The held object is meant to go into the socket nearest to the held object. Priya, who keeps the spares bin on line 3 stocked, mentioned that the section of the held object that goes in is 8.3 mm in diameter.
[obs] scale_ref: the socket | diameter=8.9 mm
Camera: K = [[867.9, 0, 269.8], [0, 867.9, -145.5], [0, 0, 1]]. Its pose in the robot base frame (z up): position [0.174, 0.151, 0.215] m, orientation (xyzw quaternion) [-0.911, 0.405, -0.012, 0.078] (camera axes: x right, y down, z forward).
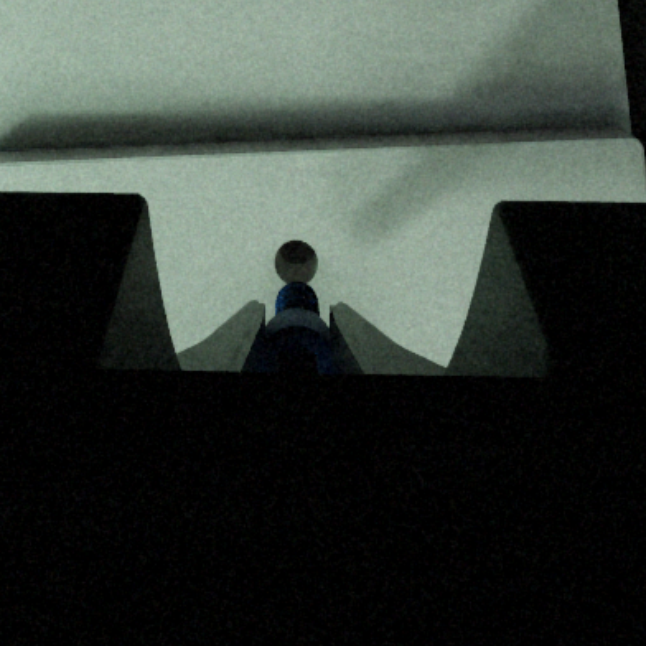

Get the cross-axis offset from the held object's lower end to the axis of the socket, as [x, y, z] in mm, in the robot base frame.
[1.3, 1.7, 0.0]
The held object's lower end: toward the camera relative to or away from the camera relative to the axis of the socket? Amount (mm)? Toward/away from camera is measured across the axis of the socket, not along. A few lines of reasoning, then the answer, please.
Leading end at (296, 303), socket at (296, 262)
Gap along the axis ≈ 17.6 mm
Pushed straight in, it lands at (297, 273)
Its miss has a component of 10.5 px away from the camera
Scale that way ≈ 5.01 px/mm
Offset = 10.5 / 5.01 = 2.1 mm
Answer: away, 2.1 mm
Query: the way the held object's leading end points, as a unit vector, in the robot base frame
[0.00, 0.01, -1.00]
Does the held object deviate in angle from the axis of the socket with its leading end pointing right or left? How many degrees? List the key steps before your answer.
Leading end at (296, 303)
20 mm back along its center line: (296, 345)
If it were straight, that would be at (295, 345)
The difference has a component of 0.7 px right
At about 5.94 px/mm, that's 0.7 / 5.94 = 0.1 mm
Its rear end leans asin(0.1 / 20) = 0° that way
Answer: 0°
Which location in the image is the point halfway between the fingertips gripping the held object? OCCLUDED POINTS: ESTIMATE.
(293, 324)
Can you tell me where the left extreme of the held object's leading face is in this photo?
(275, 301)
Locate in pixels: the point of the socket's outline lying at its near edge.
(297, 240)
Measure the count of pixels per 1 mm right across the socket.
4.7
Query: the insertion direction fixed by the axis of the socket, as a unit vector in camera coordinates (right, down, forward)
[0.04, 0.15, 0.99]
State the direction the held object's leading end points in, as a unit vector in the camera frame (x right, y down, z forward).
[0.04, 0.15, 0.99]
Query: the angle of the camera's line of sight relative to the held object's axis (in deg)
19°
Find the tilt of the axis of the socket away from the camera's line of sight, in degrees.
16°
